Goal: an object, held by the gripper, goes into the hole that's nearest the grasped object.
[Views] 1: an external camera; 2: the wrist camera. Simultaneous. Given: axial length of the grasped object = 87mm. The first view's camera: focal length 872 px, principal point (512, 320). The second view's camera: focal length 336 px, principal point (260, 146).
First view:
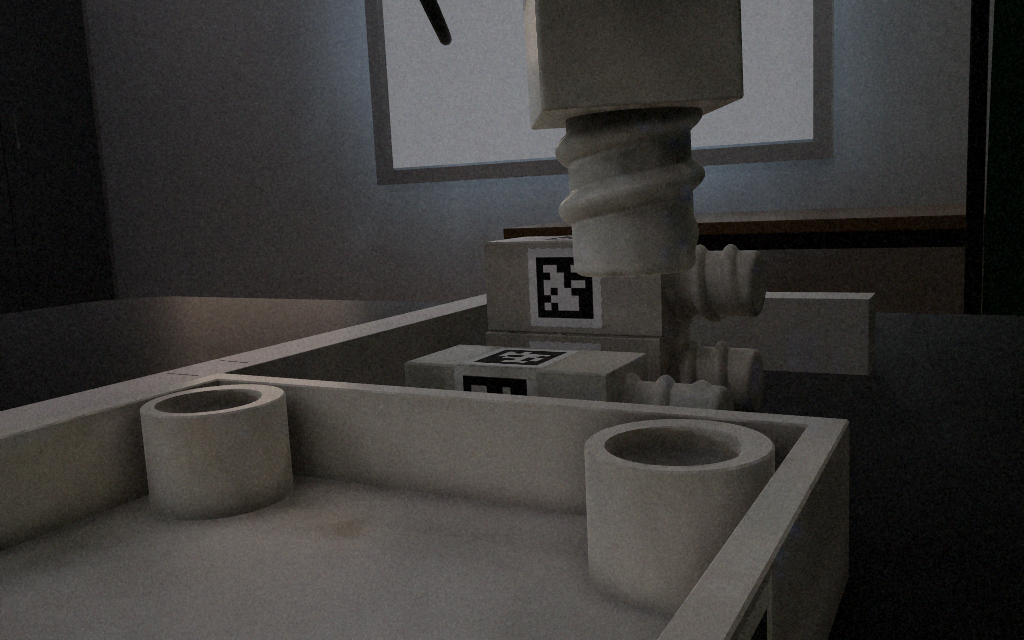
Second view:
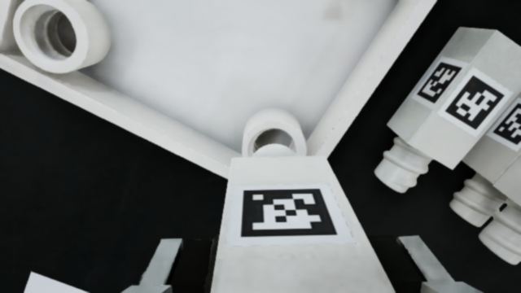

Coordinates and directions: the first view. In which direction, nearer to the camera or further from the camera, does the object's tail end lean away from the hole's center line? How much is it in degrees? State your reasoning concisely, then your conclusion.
If it were straight, the object would be seen about 85° from end-on
It's seen about 86° from end-on
Its tail end leans 86 - 85 = 1° further from the camera, so its leading end points nearer to the camera
=> 1° further

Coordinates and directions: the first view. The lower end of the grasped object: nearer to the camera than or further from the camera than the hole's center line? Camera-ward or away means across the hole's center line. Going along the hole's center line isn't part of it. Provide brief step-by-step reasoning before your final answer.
The first view: leading end at (634, 272), hole at (673, 444)
The second view: leading end at (274, 165), hole at (272, 150)
Let g be the gap along the axis, d the offset away from the first view's camera, and s the offset to the right in the first view
s ≈ -5.7 mm
In the first view it looks 28.4 mm out along the axis: 0.96 g + 0.28 d + 0.01 s = 28.4
In the second view it looks 0.0 mm across the axis (right is positive): 0.96 d - 0.27 s = 0.0
Solving: g = 30.1 mm, d = -1.6 mm
=> Nearer

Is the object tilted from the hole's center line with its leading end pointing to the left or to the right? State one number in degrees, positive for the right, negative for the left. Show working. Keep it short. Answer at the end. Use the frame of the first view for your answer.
Leading end at (634, 272)
30 mm back along its center line: (625, 88)
If it were straight, that would be at (629, 88)
The difference has a component of 3.7 px to the left
At about 6.22 px/mm, that's 3.7 / 6.22 = 0.6 mm
Its tail end leans asin(0.6 / 30) = 1° that way, so its leading end points to the right
=> +1

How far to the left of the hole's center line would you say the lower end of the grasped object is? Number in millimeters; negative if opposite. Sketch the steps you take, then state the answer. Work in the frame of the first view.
Leading end at (634, 272), hole at (673, 444)
Gap along the axis ≈ 30.1 mm
Pushed straight in, it lands at (639, 446)
Its miss has a component of 33.6 px to the left
Scale that way ≈ 5.88 px/mm
Offset = 33.6 / 5.88 = 5.7 mm
=> +5.7
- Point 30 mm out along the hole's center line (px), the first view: (669, 270)
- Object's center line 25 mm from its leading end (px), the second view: (278, 196)
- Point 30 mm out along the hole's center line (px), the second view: (275, 178)
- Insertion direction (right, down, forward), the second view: [0.00, -0.37, 0.93]
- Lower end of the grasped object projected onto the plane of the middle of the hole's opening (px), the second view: (271, 139)

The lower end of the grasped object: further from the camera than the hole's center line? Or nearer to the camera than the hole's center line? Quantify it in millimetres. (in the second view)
5.9 mm nearer

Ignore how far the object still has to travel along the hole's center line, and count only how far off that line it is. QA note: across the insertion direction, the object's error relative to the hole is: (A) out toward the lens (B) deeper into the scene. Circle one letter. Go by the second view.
A
